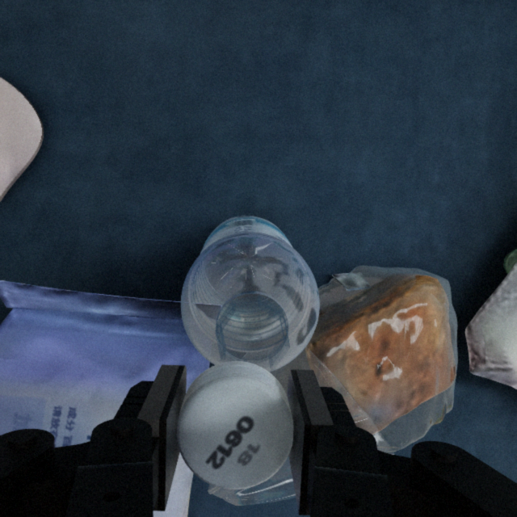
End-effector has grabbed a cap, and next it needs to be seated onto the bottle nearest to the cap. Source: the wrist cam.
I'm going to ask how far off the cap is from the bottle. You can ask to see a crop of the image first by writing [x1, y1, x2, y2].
[90, 297, 310, 517]
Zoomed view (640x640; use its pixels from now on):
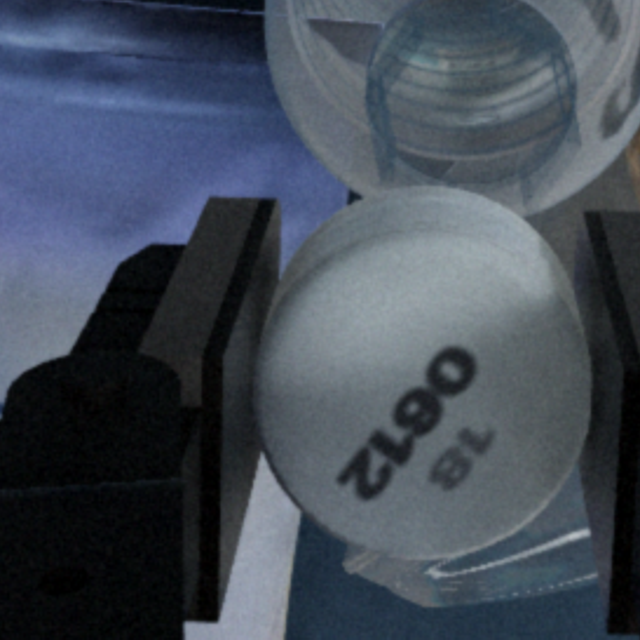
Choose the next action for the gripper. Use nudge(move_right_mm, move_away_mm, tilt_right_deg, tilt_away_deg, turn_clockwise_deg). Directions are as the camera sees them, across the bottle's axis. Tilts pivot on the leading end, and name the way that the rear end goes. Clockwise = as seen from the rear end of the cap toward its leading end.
nudge(5.8, -12.5, 0, 5, 0)
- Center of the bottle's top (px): (473, 125)
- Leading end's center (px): (424, 333)
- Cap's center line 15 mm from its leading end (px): (422, 396)
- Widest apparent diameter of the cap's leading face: 309 px
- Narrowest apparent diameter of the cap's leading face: 298 px
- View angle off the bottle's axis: 19 deg
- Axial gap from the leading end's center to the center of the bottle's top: 25.7 mm
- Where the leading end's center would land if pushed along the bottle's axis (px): (426, 230)
